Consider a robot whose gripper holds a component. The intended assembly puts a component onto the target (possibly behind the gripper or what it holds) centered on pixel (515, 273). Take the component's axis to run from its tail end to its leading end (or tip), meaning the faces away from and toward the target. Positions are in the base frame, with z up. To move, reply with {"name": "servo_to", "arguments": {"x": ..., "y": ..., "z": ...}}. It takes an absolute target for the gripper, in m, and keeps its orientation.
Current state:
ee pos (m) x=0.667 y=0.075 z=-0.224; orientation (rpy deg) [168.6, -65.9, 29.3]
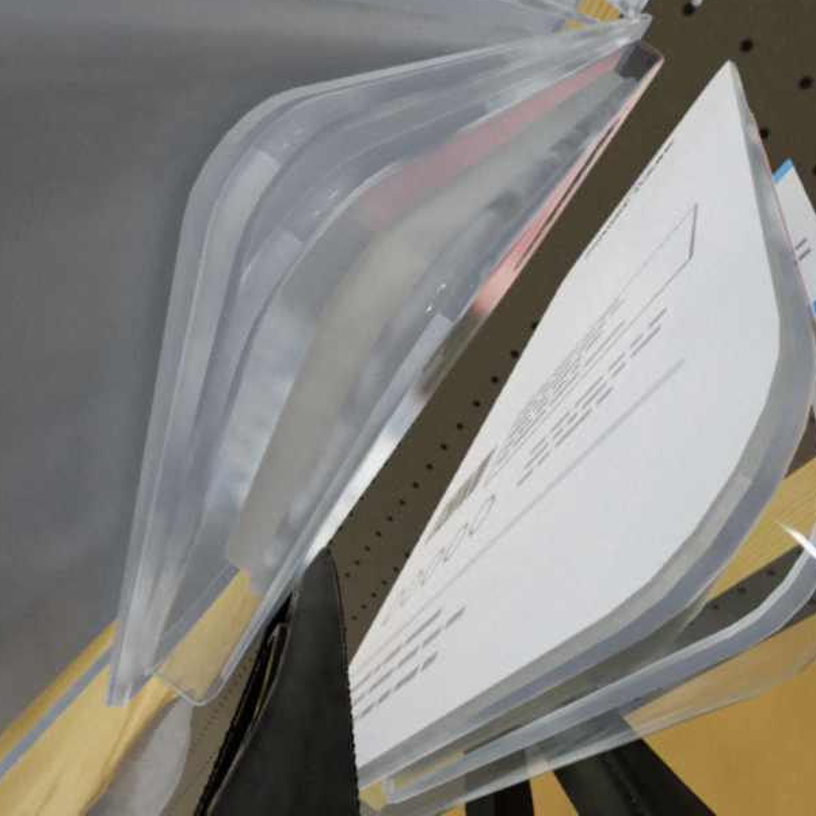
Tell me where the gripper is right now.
x=0.667 y=0.075 z=-0.224
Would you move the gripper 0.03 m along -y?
{"name": "servo_to", "arguments": {"x": 0.667, "y": 0.045, "z": -0.224}}
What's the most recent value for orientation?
[168.6, -65.9, 29.3]
